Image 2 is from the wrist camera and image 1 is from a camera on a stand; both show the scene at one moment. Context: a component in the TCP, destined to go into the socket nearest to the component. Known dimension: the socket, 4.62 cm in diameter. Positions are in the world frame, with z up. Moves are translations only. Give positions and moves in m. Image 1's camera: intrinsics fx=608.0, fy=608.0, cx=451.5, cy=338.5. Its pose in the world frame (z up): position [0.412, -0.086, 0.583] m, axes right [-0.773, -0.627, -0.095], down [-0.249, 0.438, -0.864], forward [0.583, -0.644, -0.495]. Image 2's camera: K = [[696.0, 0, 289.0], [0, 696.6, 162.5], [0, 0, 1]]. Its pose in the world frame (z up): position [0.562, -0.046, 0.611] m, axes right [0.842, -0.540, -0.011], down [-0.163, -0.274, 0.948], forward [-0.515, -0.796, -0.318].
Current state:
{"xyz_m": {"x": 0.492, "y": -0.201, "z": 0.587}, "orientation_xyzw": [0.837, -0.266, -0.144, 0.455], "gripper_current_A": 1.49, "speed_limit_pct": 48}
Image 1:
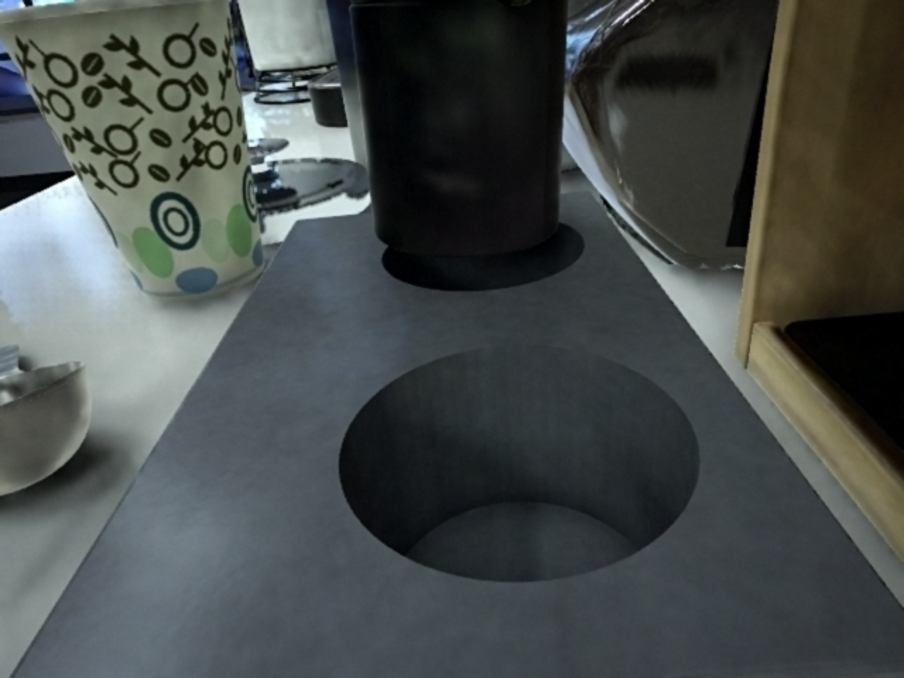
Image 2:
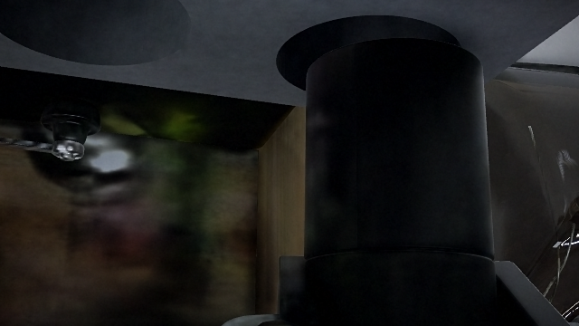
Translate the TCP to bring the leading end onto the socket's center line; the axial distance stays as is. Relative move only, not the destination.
{"x": -0.006, "y": 0.002, "z": 0.000}
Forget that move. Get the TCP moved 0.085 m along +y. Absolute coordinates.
{"x": 0.492, "y": -0.116, "z": 0.587}
